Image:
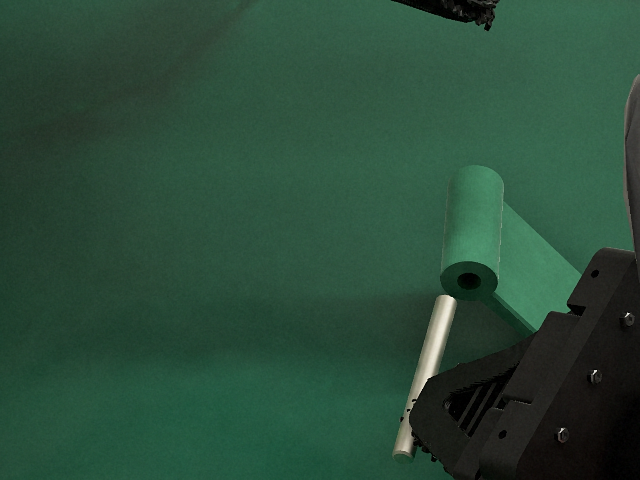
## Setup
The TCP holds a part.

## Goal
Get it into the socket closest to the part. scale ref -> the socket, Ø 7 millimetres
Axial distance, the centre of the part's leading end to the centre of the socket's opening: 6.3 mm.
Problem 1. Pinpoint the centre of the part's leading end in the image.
x=447, y=300

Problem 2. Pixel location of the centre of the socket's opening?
x=469, y=281

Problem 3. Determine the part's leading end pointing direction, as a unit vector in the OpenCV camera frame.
[0.25, -0.76, 0.60]

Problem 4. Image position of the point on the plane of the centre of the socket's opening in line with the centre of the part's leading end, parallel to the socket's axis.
x=448, y=284

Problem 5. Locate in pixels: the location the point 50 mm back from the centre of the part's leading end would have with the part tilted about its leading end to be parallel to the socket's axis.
x=436, y=434

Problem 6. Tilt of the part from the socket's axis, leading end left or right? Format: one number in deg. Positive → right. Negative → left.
9

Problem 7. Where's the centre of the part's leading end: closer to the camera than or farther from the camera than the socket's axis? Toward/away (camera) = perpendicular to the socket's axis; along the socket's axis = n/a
farther

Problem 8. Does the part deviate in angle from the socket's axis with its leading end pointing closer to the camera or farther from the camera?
closer

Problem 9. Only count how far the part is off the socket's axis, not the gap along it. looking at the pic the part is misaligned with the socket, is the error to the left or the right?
to the left

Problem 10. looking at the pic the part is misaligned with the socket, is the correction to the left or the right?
to the right
